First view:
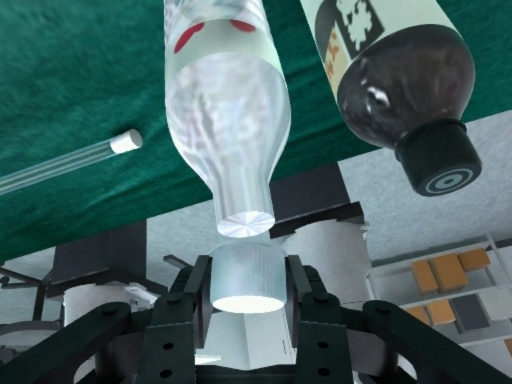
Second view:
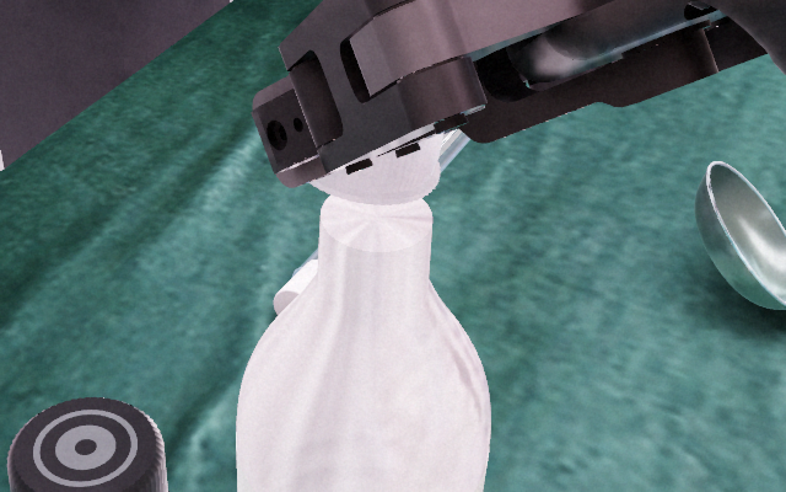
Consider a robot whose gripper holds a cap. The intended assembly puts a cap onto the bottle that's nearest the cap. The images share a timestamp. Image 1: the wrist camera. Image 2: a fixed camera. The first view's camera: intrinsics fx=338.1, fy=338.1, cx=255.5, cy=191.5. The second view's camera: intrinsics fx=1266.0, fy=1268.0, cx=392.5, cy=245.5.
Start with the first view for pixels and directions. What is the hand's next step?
Swing the cap's back end 8.5° right and 2.3° farther from the camera, pivoting on its leading end. Shift the cap 5.2 mm closer to the camera. Then push it straight on.

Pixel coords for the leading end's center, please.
[248, 254]

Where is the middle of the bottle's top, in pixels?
[246, 225]

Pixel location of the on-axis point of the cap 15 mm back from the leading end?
[248, 288]

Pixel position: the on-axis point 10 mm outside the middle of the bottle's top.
[249, 246]

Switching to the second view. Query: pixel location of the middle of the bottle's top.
[376, 215]

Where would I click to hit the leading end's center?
[364, 163]

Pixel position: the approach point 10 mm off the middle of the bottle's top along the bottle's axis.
[378, 180]

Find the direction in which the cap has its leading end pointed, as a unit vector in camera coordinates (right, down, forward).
[-0.18, 0.81, 0.56]

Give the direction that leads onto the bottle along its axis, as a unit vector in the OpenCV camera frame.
[-0.05, 0.78, 0.63]

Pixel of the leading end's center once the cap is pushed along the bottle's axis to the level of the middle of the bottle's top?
[363, 203]

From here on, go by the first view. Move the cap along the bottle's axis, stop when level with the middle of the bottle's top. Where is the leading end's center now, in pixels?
[245, 230]

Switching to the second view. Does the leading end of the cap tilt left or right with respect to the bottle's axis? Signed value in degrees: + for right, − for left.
-7.5

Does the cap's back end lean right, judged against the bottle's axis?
Yes

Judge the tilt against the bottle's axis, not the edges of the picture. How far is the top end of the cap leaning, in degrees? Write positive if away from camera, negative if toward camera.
+4.7°

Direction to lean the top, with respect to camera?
Toward the camera.
